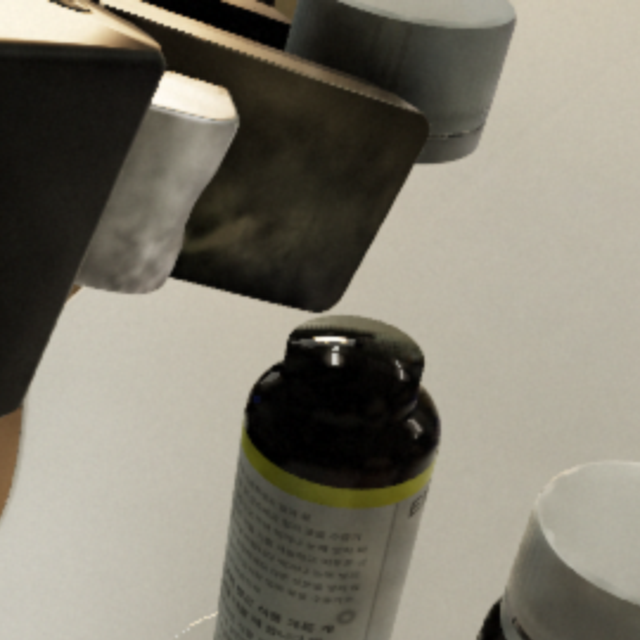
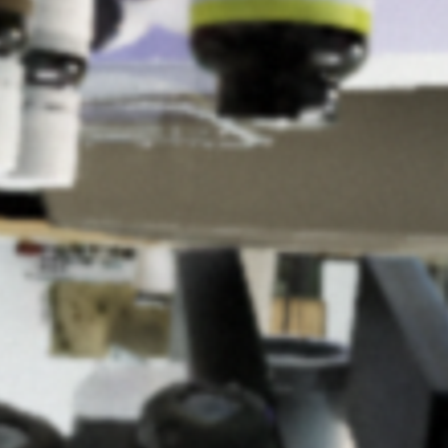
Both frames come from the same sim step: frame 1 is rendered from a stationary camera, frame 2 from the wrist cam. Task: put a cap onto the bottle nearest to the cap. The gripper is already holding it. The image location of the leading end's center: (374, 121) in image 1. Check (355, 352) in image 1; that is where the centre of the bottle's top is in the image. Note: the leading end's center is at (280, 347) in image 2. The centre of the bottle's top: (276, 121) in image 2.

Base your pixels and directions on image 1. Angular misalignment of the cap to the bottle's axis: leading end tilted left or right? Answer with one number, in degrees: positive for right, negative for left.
-5.0
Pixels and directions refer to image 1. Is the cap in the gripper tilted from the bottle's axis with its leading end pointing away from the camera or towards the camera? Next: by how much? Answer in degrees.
towards, 4.1 deg
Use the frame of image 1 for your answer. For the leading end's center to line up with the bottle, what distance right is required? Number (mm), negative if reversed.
2.5
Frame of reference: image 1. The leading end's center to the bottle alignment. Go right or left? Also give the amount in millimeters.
right, 2.5 mm
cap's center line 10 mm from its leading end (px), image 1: (400, 27)
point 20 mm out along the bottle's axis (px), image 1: (384, 199)
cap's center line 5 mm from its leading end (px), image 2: (277, 386)
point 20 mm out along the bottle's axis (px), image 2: (270, 277)
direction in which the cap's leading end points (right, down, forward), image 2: [0.05, -1.00, 0.00]
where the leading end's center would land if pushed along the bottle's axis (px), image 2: (290, 120)
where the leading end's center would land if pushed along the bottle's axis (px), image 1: (333, 349)
